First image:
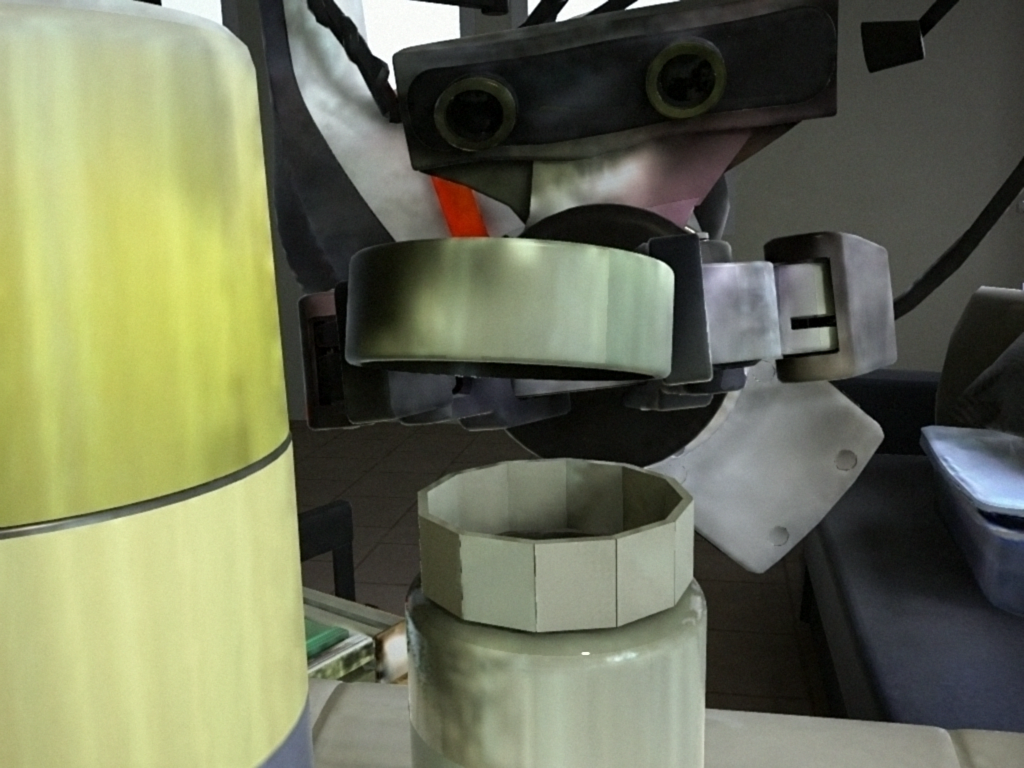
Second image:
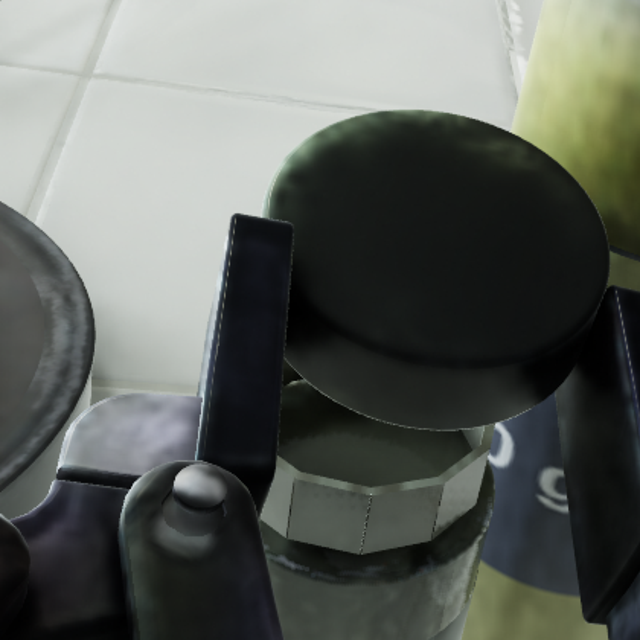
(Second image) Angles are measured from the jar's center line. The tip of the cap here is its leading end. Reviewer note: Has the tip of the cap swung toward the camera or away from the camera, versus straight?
The tip has swung 14° away from the camera.
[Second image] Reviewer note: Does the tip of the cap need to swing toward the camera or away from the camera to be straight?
The tip needs to swing 14° toward the camera.
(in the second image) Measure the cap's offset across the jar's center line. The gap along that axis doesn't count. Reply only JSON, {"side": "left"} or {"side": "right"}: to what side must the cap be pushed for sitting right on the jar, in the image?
{"side": "left"}
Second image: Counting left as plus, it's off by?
-5.5 mm
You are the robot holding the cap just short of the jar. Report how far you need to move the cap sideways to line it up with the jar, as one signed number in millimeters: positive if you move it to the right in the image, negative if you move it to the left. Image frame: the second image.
-5.5 mm
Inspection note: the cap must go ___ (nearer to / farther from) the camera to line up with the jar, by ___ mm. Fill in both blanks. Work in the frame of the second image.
Nearer to, 1.6 mm
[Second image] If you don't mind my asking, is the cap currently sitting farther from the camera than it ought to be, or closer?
farther
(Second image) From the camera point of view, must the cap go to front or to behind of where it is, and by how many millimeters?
To front, 1.6 mm
